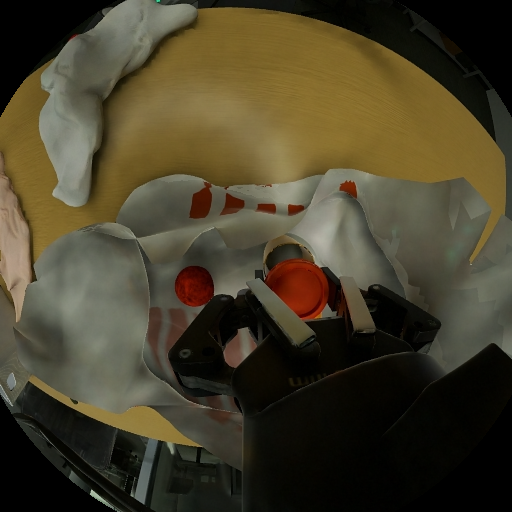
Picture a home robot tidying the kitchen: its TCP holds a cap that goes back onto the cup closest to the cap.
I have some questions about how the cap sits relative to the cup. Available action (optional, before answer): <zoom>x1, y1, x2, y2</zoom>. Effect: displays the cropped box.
<zoom>220, 220, 360, 360</zoom>
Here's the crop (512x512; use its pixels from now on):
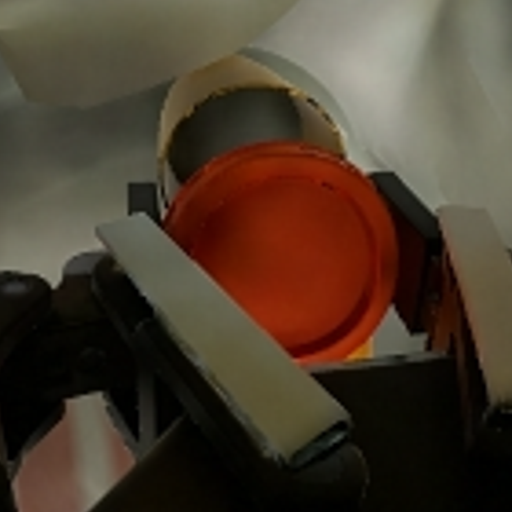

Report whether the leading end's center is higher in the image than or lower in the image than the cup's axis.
lower

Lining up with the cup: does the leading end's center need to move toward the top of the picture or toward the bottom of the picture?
up

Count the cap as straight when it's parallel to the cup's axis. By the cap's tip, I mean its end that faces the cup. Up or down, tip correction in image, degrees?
Up 7°

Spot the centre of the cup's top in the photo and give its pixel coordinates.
(255, 176)

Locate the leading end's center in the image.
(277, 261)

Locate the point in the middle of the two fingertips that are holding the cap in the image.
(260, 211)

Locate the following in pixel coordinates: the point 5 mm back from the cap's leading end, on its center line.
(283, 268)

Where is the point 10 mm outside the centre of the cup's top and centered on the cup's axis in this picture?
(266, 191)

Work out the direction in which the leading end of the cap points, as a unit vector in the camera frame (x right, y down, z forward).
[-0.04, -0.14, 0.99]

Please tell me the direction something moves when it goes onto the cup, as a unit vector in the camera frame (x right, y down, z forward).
[-0.08, -0.27, 0.96]

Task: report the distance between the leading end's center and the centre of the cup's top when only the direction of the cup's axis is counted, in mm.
22.3

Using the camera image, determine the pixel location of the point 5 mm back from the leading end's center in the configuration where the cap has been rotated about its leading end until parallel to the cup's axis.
(284, 271)

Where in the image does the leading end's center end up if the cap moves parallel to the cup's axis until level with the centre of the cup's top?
(253, 221)

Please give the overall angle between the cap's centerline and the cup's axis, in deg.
8
